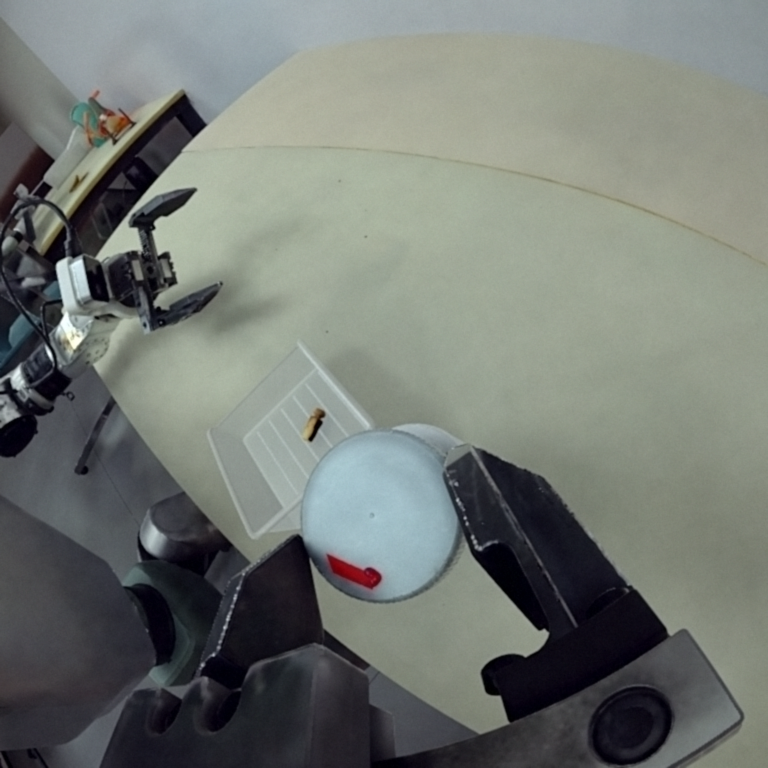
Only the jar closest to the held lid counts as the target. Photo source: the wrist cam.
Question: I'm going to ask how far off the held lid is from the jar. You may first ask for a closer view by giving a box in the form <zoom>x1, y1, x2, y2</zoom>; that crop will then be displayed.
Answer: <zoom>130, 340, 490, 700</zoom>
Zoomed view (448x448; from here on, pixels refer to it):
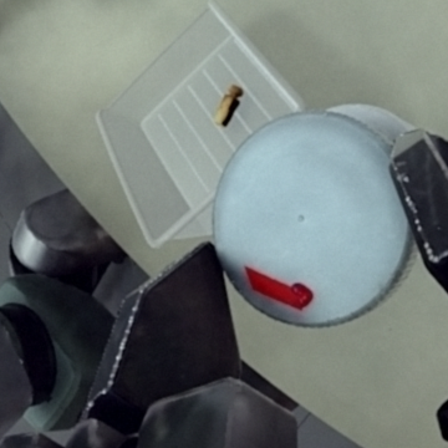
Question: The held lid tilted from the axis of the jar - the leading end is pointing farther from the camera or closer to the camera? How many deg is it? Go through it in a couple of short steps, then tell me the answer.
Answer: If it were straight, the held lid would be seen about 19° from end-on
It's seen about 24° from end-on
Its tail end leans 24 - 19 = 5° farther from the camera, so its leading end points closer to the camera
Answer: 5° closer
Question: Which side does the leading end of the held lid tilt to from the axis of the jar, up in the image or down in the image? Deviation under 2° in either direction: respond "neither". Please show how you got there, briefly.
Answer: Leading end at (318, 219)
10 mm back along its center line: (300, 218)
If it were straight, that would be at (304, 217)
The difference has a component of 2.7 px down in the image
At about 4.51 px/mm, that's 2.7 / 4.51 = 0.6 mm
Its tail end leans asin(0.6 / 10) = 3° that way, so its leading end points up in the image
Answer: up
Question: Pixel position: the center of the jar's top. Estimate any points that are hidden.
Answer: (346, 182)
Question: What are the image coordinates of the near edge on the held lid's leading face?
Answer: (420, 250)
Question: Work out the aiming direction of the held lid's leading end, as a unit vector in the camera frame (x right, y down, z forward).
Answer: [0.41, 0.32, 0.86]
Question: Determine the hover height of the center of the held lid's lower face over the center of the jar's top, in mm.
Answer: 17.0
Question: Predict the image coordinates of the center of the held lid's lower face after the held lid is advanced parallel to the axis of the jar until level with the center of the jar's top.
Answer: (338, 222)
